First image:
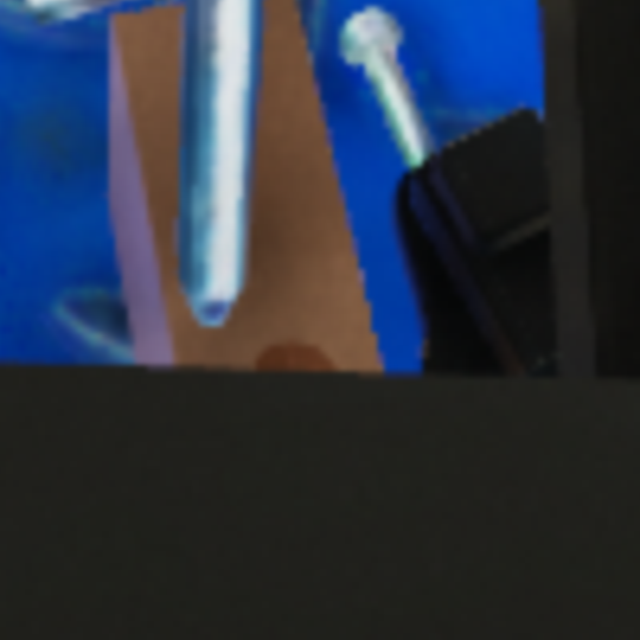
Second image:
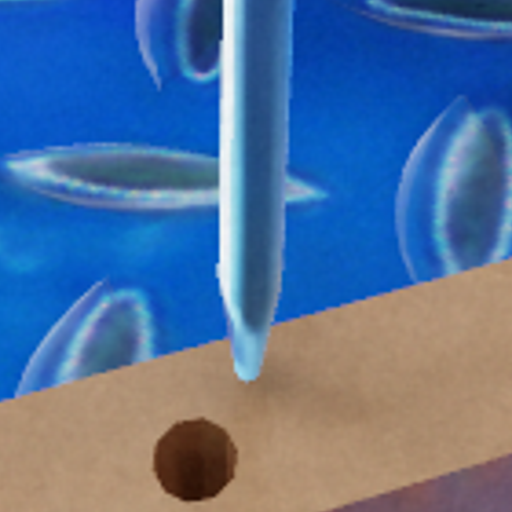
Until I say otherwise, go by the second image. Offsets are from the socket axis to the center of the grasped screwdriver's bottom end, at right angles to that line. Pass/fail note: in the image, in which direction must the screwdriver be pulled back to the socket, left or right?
Left

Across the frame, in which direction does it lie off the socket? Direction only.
right

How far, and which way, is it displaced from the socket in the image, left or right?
3.6 mm right

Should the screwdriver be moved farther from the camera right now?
No

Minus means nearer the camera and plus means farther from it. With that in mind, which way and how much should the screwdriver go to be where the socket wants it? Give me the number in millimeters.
-8.1 mm

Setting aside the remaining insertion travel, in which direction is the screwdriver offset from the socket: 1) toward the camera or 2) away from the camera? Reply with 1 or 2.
2
